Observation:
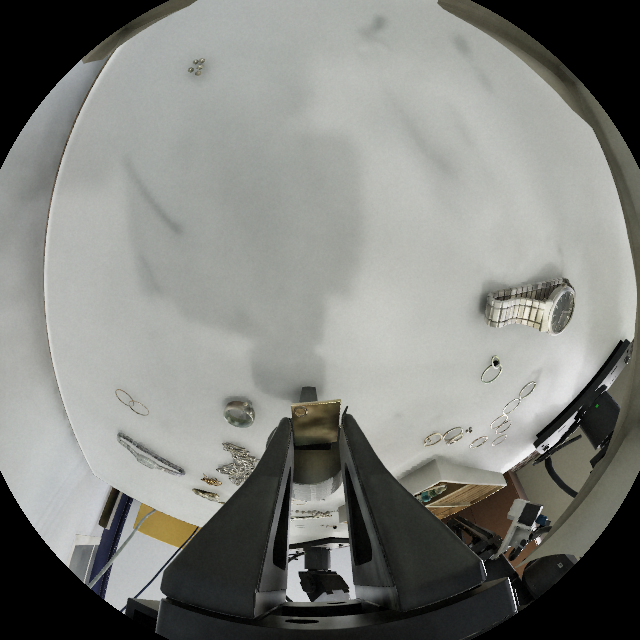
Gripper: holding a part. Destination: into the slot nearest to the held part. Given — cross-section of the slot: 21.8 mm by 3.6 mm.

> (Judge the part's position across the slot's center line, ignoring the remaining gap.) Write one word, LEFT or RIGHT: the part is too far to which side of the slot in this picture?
RIGHT
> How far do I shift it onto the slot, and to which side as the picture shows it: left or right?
4.0 mm to the left
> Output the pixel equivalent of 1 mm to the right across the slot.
2.2
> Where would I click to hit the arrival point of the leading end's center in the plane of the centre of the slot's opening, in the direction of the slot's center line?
(316,445)
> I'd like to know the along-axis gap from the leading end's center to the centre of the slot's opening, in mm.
1.6
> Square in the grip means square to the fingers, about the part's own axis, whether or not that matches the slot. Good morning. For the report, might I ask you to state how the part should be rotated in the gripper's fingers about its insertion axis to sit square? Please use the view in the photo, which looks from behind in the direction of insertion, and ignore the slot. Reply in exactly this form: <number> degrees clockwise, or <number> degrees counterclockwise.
6 degrees clockwise
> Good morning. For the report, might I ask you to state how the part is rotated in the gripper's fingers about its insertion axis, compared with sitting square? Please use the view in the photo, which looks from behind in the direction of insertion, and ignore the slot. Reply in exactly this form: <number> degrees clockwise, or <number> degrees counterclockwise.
6 degrees counterclockwise
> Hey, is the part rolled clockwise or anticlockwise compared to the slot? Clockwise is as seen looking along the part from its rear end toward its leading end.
anticlockwise
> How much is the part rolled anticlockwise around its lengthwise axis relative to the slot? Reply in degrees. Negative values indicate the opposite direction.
6
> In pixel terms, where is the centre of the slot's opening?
(307,446)
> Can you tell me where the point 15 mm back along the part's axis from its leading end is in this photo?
(314,425)
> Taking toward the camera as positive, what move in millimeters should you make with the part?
0.9 mm
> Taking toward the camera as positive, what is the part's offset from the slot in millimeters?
-0.9 mm
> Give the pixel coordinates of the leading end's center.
(316,443)
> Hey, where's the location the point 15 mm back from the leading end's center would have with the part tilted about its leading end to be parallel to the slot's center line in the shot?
(316,424)
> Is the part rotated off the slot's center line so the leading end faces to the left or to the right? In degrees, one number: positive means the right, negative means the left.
3
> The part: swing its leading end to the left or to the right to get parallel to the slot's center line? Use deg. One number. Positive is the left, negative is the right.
3
